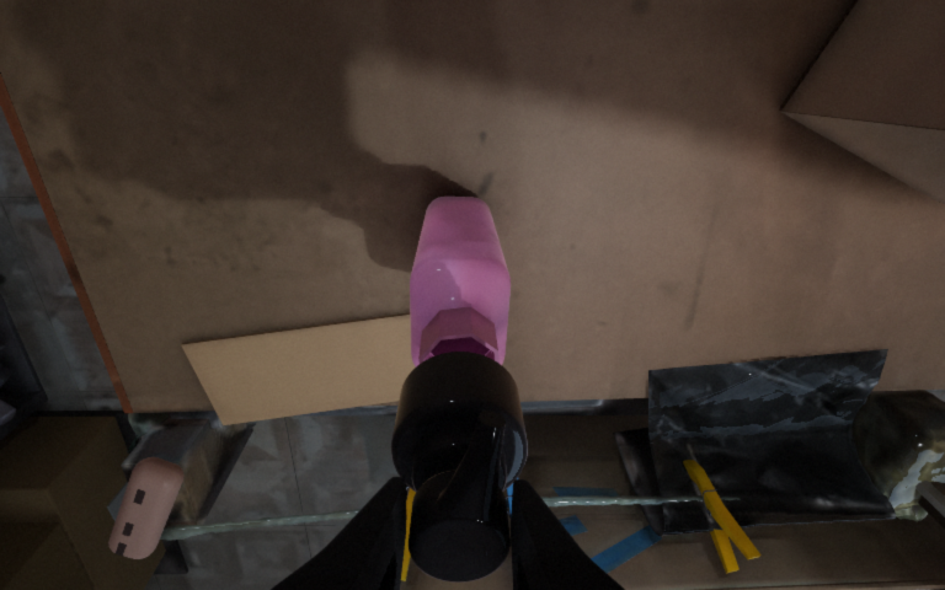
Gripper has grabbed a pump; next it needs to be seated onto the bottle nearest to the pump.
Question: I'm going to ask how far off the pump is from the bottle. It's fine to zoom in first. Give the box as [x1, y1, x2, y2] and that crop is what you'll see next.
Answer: [210, 130, 670, 590]
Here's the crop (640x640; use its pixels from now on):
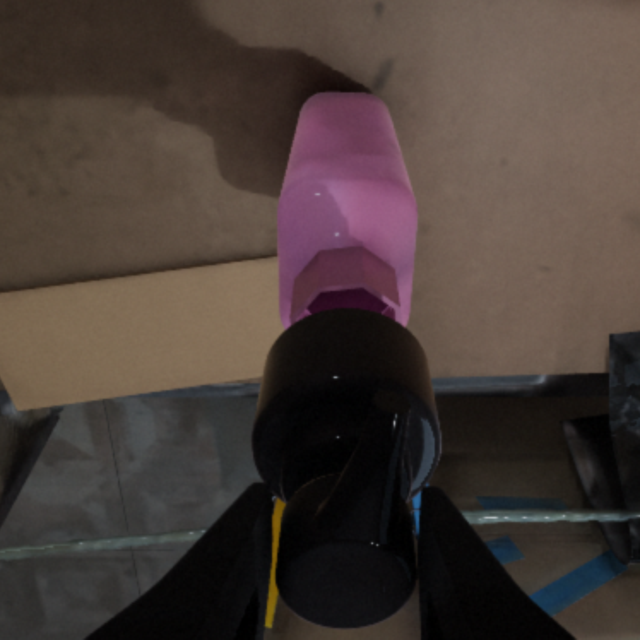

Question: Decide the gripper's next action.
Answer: Shift the pump 6 mm away from the viewer. Then push it straight on.
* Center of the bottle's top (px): (347, 331)
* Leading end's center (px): (346, 379)
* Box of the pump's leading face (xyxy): [264, 308, 429, 442]
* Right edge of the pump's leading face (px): (429, 377)
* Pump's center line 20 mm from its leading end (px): (346, 445)
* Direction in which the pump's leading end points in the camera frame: [-0.02, -0.42, 0.91]
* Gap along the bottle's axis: 27 mm
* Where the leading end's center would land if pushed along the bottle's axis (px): (346, 310)
